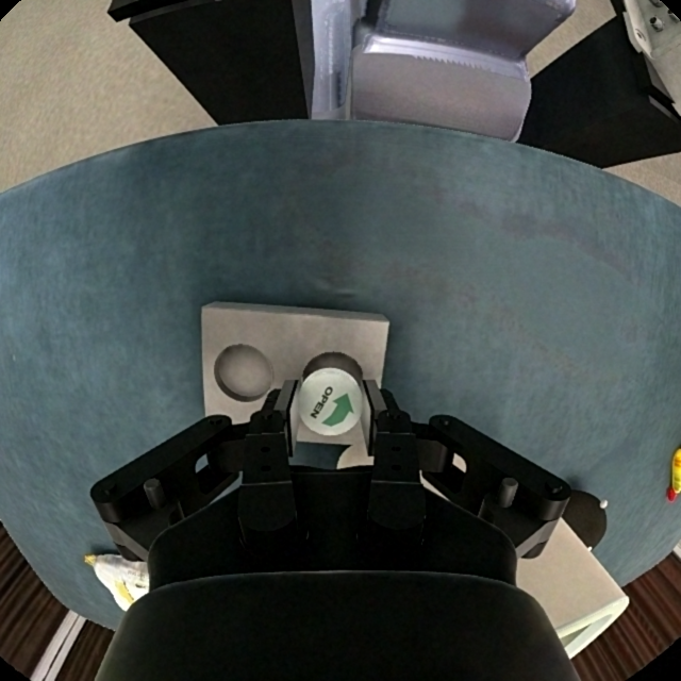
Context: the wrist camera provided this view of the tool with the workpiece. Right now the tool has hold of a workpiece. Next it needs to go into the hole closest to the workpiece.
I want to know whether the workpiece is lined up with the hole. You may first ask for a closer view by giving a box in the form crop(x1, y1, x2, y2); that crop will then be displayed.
crop(270, 310, 410, 450)
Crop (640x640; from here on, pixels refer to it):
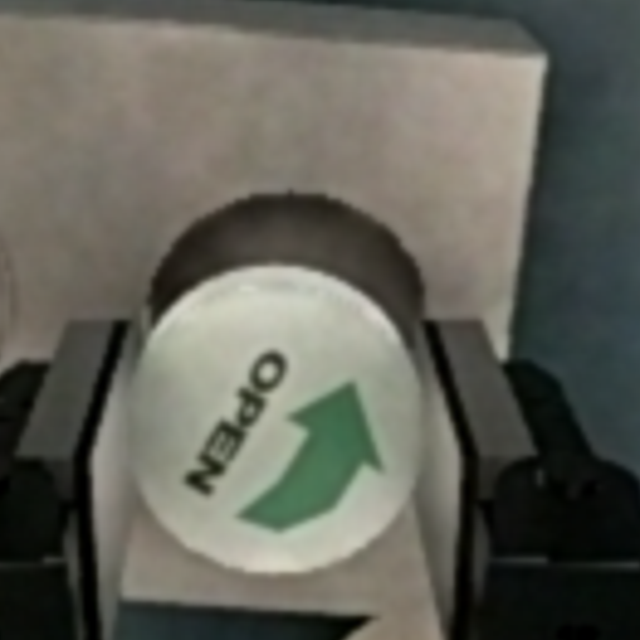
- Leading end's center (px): [274, 405]
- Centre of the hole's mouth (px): [287, 328]
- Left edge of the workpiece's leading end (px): [132, 408]
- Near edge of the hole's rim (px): [284, 191]
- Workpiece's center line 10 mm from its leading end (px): [275, 424]
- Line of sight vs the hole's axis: 21°
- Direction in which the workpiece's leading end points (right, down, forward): [-0.04, -0.03, 1.00]
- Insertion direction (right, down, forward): [-0.04, -0.24, 0.97]
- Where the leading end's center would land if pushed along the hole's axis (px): [274, 348]
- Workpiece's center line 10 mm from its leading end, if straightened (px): [275, 444]

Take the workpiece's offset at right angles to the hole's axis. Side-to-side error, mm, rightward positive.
-1.7 mm

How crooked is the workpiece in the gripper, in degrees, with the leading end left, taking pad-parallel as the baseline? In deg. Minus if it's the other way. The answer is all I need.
0

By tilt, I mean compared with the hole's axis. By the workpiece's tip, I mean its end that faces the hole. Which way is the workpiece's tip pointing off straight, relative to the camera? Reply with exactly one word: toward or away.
away

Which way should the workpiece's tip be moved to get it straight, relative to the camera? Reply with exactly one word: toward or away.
toward

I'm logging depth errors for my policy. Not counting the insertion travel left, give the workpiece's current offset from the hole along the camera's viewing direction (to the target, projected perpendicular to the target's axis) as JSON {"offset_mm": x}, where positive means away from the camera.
{"offset_mm": 2.6}

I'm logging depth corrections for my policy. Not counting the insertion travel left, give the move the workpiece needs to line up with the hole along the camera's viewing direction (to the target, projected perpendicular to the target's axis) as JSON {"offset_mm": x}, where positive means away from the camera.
{"offset_mm": -2.6}

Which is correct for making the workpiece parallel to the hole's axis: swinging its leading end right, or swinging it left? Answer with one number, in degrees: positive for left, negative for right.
0

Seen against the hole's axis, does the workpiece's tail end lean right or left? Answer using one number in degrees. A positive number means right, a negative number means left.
0
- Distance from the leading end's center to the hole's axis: 3.1 mm
